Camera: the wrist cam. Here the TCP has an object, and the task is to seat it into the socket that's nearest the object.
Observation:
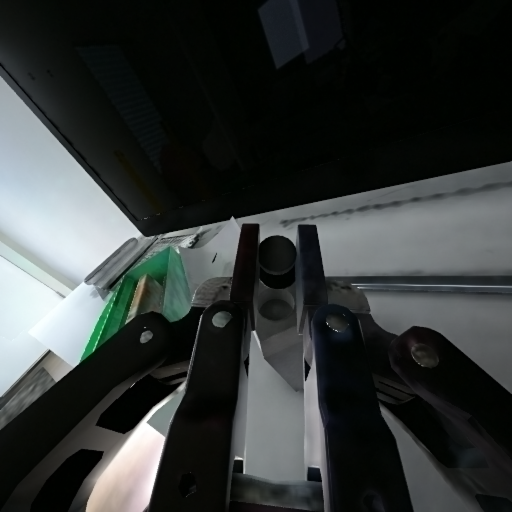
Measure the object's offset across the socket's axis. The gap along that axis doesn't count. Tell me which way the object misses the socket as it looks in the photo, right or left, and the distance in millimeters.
Right, 2.7 millimeters
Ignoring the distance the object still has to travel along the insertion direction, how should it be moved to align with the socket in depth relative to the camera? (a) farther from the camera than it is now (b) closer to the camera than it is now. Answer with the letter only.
b
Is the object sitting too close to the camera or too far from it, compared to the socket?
Too far
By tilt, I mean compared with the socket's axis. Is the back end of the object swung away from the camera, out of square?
No
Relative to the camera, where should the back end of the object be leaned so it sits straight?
Away from the camera
